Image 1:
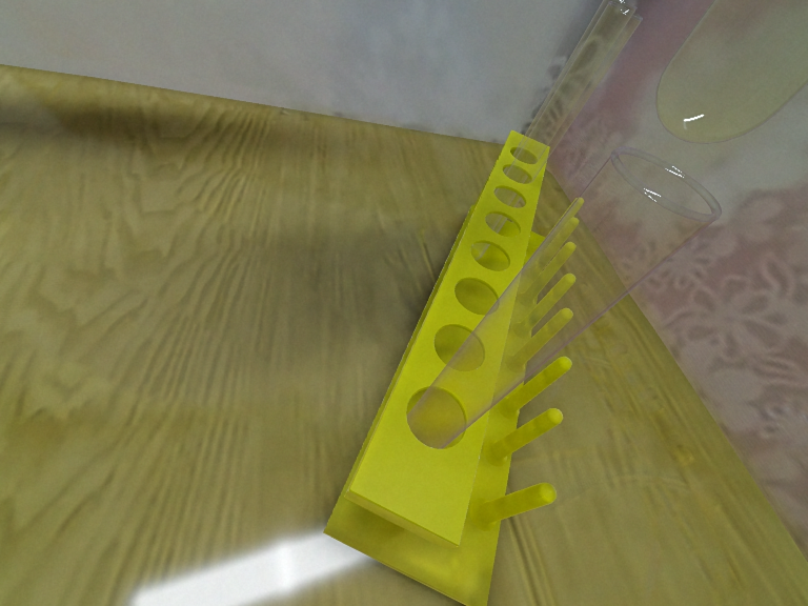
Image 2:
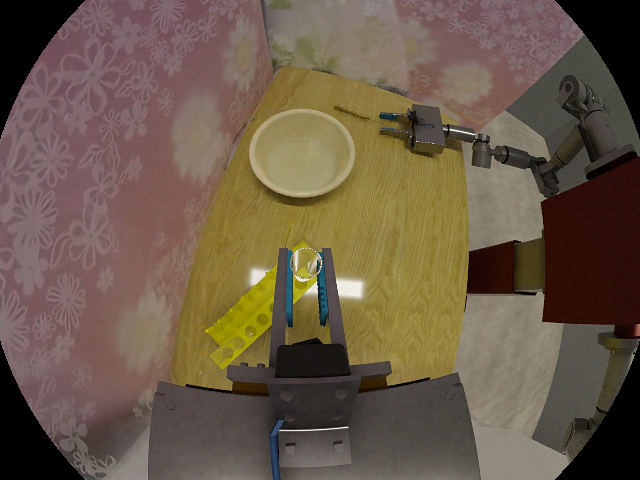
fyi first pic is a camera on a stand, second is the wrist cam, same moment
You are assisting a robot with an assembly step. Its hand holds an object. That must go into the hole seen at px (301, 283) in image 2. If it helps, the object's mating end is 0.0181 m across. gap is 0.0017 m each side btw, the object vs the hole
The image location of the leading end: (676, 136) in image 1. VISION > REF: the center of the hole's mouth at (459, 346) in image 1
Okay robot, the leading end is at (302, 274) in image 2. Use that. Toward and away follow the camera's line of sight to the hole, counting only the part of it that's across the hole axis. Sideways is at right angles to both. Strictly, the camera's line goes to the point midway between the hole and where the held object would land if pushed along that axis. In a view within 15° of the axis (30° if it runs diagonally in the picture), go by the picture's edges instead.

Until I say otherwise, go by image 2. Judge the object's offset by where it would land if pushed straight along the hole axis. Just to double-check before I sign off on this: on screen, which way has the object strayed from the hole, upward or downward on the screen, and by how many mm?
Upward, 11.3 mm
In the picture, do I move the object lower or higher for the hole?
Move it lower in the picture.
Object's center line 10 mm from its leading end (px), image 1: (728, 77)
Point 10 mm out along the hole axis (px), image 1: (469, 333)
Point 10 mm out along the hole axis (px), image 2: (301, 283)
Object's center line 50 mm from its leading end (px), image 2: (302, 273)
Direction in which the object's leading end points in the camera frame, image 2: [-0.09, 0.19, 0.98]
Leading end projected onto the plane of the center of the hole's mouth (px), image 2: (301, 276)
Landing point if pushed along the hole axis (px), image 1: (471, 371)
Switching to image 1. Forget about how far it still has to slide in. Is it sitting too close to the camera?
Yes
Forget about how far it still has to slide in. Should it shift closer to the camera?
No
